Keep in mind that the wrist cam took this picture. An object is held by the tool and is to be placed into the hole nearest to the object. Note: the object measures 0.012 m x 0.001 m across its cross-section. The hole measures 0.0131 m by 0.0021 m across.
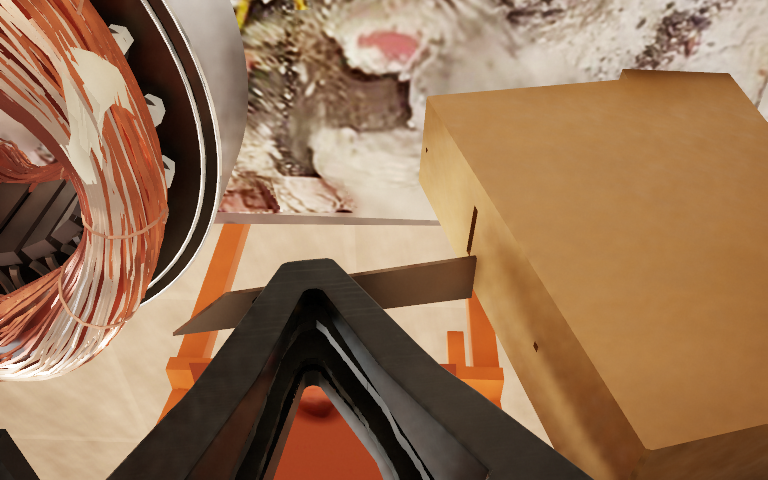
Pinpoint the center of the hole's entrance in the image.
(471, 231)
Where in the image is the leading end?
(473, 277)
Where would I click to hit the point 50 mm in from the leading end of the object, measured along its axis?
(244, 311)
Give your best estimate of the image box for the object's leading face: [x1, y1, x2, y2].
[470, 255, 477, 298]
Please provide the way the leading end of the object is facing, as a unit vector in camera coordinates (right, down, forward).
[0.97, -0.13, 0.19]
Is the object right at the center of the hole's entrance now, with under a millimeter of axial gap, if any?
Yes
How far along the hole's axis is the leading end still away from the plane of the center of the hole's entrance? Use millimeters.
0 mm
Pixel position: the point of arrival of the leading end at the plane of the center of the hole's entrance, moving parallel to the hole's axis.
(474, 276)
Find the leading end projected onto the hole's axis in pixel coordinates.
(471, 231)
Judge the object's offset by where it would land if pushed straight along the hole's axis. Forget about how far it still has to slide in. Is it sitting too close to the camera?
No
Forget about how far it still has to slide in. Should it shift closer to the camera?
Yes
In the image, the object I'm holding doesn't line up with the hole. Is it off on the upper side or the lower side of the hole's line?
lower
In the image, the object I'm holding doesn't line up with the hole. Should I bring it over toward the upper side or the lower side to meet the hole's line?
upper
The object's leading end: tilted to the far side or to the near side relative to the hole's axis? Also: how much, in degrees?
Near side, 2 degrees
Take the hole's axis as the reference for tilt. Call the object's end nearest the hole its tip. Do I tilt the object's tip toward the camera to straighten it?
No.
